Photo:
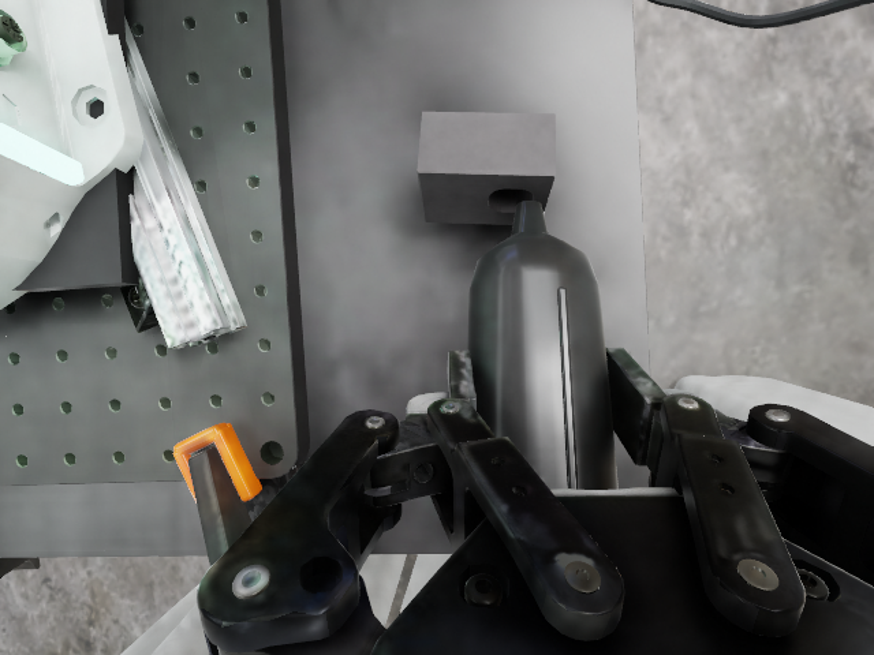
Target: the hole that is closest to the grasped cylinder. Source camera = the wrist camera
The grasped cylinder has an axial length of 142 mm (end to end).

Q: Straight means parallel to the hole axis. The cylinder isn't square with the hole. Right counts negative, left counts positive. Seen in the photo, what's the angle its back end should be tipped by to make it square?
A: 2°
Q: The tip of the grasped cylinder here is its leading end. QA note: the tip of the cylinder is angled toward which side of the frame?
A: Left
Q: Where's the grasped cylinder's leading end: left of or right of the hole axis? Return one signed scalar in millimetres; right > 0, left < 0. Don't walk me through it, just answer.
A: +6.7
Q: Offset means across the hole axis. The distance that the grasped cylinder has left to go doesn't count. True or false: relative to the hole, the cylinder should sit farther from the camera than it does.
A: True
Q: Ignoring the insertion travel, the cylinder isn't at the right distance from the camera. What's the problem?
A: It's too close to the camera.
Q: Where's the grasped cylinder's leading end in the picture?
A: (528, 207)
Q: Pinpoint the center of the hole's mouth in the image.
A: (510, 201)
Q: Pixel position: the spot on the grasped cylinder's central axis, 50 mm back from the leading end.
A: (532, 332)
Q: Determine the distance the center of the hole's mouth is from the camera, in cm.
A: 20.0 cm
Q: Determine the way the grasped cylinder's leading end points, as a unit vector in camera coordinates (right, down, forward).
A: [0.03, -0.96, 0.29]
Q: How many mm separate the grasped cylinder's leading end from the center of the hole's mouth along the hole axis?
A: 4.0 mm
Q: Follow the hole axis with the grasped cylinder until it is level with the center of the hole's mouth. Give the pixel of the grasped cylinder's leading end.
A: (528, 197)
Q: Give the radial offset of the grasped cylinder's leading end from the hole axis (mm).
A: 7.0 mm
